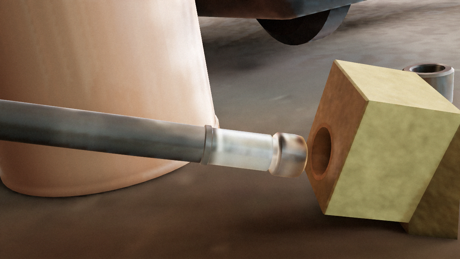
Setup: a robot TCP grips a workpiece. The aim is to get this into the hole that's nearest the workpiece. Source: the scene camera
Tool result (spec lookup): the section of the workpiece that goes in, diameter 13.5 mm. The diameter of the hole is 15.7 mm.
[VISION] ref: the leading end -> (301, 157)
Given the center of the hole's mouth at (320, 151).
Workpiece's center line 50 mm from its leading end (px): (140, 137)
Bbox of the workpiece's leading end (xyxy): [294, 136, 309, 177]
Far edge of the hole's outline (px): (311, 150)
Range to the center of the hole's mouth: 14.2 cm
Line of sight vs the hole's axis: 68 deg
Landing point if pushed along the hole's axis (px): (321, 159)
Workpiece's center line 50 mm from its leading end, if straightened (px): (139, 137)
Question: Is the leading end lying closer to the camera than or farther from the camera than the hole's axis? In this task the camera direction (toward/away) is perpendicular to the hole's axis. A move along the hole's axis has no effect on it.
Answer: Closer
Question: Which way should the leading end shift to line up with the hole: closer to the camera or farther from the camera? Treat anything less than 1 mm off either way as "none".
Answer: Farther
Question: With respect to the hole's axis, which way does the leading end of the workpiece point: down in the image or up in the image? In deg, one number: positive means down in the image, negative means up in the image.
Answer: 0
